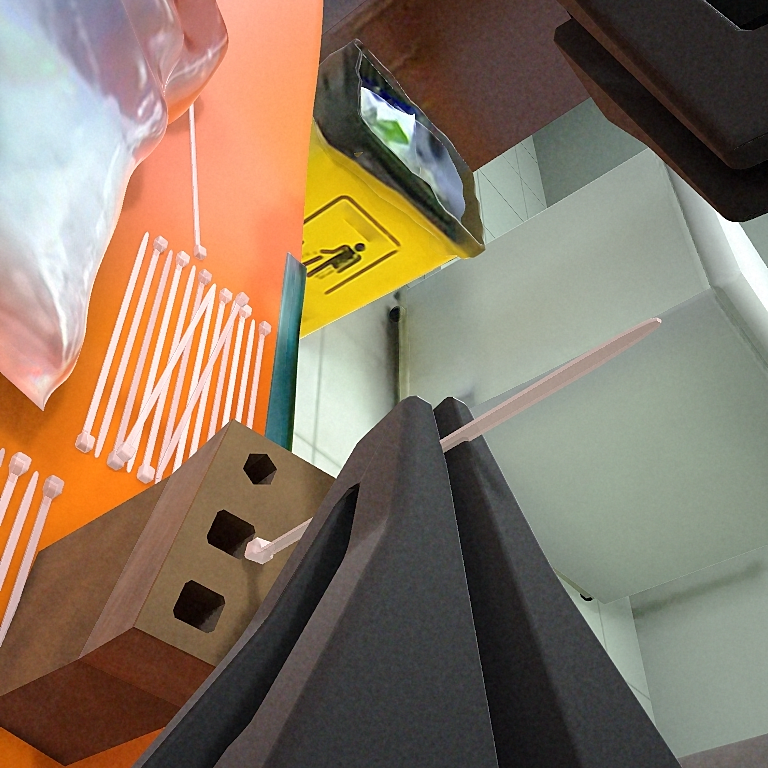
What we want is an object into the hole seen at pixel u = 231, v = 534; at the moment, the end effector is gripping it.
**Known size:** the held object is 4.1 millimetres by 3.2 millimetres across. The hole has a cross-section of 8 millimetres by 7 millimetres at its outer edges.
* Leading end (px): (255, 553)
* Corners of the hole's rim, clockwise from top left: (219, 507), (257, 527), (243, 561), (204, 541)
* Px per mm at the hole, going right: 5.3
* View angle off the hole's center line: 26 degrees
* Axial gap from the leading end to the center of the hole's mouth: 1.0 mm
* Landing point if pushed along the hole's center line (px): (252, 555)
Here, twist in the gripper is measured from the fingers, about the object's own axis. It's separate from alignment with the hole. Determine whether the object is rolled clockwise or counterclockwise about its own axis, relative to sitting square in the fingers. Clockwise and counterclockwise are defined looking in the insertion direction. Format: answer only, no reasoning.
Counterclockwise
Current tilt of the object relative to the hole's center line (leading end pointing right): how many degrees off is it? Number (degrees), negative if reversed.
1
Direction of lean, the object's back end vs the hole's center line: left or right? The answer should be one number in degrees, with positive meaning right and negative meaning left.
-1
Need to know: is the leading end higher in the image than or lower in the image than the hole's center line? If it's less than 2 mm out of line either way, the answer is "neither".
Lower
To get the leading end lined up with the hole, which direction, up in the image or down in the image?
Up
